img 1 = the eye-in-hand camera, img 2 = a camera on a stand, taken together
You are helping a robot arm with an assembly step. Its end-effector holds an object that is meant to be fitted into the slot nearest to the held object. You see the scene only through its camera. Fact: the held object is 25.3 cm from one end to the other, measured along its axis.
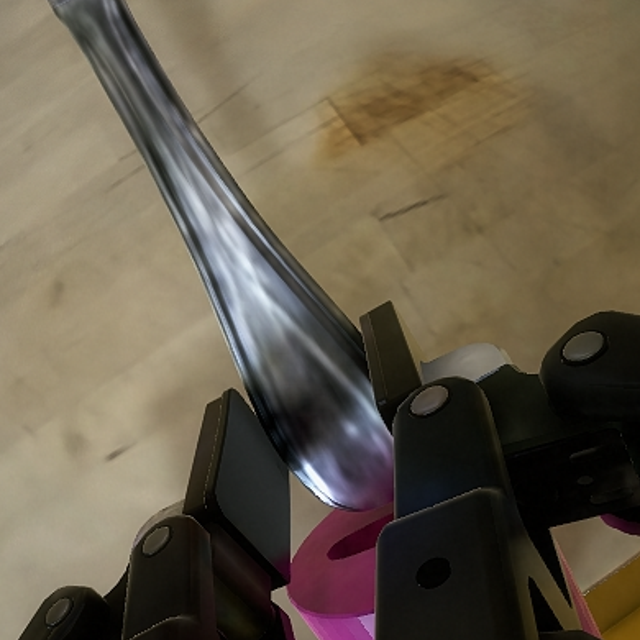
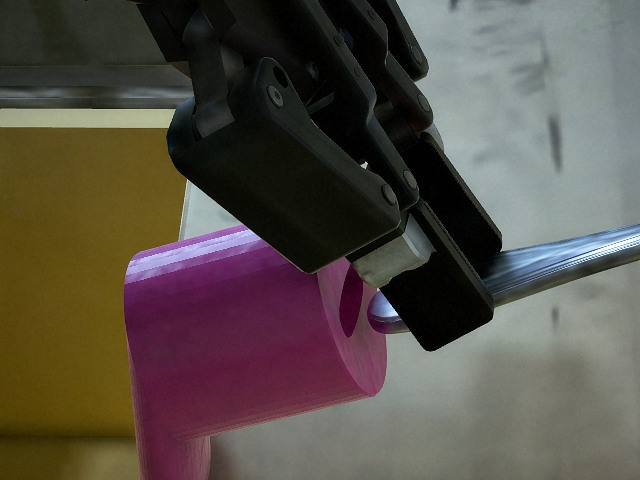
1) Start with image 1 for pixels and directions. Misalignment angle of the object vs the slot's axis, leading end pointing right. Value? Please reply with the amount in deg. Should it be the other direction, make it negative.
1
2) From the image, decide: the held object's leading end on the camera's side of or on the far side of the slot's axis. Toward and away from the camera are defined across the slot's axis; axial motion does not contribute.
Far side
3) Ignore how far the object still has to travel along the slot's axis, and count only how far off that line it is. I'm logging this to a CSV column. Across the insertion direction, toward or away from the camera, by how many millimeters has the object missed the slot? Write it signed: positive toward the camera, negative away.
-6.1
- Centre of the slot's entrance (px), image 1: (398, 522)
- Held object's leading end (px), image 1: (389, 502)
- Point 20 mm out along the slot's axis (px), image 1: (349, 441)
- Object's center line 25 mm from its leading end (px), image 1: (326, 402)
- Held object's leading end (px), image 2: (367, 314)
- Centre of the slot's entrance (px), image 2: (351, 298)
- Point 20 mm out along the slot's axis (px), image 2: (423, 280)
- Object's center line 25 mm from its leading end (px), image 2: (457, 290)
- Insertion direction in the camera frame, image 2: [-0.93, 0.24, 0.29]
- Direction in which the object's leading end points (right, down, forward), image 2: [-0.93, 0.26, 0.27]
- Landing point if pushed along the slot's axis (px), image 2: (359, 316)
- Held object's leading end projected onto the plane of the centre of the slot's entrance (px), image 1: (394, 510)
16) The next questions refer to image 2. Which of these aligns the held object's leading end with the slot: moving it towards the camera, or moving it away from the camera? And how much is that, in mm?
3.6 mm towards
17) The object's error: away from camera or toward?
Away from the camera.
